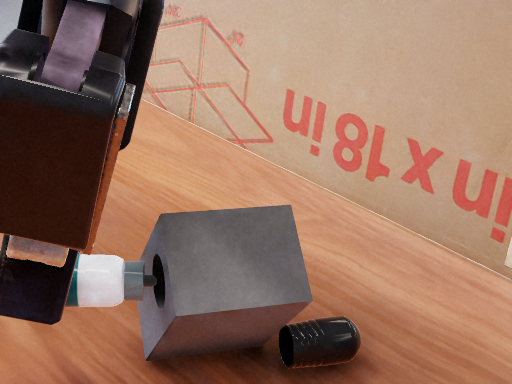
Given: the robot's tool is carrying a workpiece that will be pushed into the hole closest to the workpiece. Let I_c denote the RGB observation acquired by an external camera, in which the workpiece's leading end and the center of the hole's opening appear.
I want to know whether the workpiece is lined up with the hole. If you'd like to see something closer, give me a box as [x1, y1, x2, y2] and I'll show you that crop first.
[60, 180, 200, 320]
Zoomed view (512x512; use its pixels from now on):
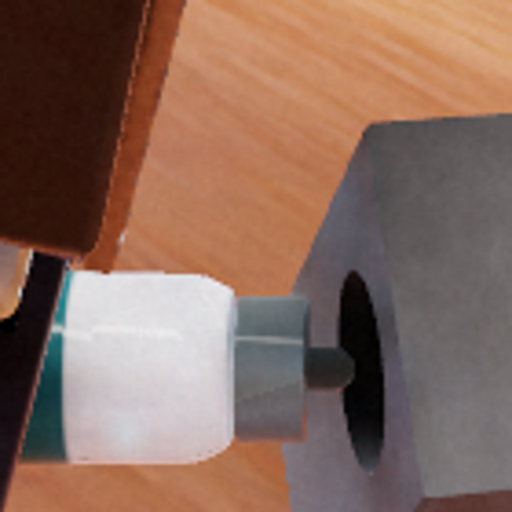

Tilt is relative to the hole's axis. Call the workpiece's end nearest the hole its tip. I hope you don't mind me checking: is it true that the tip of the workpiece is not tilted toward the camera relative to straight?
No
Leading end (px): x=354, y=369
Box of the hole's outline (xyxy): [337, 270, 384, 473]
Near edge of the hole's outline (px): x=383, y=369
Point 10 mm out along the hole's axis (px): x=249, y=382
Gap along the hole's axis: 1.4 mm
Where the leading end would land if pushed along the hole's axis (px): x=369, y=367
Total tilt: 15 degrees
